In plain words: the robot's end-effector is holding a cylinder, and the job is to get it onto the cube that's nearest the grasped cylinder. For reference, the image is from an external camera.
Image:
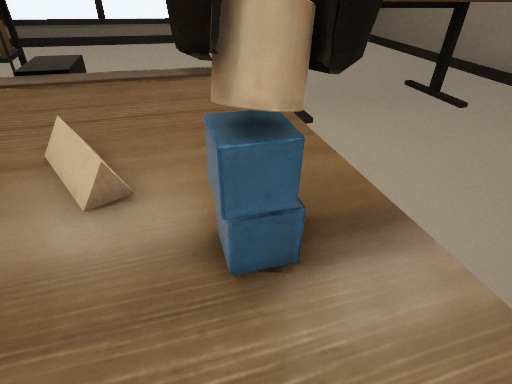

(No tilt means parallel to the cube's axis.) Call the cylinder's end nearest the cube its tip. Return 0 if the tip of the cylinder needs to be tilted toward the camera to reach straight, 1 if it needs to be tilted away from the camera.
1
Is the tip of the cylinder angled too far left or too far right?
Too far left
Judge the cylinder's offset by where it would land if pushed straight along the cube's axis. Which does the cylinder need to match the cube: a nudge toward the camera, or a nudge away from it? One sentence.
It needs a nudge away from the camera.
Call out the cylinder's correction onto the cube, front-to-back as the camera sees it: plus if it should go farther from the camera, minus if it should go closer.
+3.4 mm
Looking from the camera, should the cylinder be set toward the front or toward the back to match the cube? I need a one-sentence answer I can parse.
It should be set toward the back.
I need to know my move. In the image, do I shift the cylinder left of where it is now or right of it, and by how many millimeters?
Left of it, 1.8 mm
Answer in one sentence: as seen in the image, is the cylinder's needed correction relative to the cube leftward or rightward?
Its needed correction is leftward.
